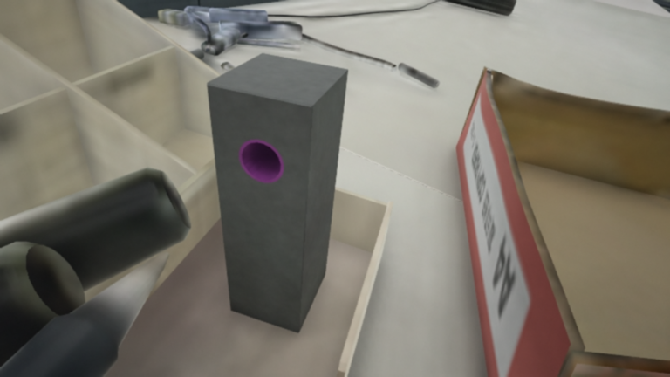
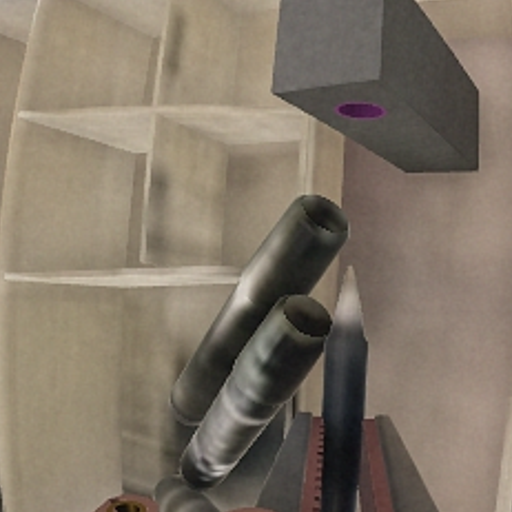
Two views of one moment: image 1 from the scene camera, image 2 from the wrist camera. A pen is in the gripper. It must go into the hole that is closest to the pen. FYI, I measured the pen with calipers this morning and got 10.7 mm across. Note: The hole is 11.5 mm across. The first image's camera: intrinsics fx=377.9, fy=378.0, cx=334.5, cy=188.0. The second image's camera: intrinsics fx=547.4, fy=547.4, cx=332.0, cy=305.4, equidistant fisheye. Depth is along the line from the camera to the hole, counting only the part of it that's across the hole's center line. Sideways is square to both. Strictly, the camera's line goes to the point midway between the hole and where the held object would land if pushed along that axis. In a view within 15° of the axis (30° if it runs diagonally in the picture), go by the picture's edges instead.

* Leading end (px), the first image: (167, 253)
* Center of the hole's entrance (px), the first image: (261, 161)
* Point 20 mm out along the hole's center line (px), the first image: (221, 202)
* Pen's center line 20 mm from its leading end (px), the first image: (76, 350)
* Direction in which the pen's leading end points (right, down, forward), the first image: [0.30, -0.55, 0.78]
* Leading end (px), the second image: (350, 265)
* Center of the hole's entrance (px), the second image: (360, 111)
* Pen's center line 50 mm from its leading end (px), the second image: (340, 463)
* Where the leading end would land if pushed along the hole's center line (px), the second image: (359, 107)
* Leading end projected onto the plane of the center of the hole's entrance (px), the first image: (264, 154)

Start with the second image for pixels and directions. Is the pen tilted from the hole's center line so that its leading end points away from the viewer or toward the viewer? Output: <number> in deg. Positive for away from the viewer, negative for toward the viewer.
-1

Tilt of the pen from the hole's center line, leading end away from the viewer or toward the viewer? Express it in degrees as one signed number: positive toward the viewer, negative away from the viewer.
1

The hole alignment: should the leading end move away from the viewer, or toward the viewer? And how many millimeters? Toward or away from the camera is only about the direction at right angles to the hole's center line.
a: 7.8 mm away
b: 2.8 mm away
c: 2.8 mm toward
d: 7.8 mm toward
b

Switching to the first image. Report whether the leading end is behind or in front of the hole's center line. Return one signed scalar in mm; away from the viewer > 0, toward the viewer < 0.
-2.8

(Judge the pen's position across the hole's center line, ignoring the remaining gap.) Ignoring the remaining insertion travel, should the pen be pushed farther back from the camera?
Yes.
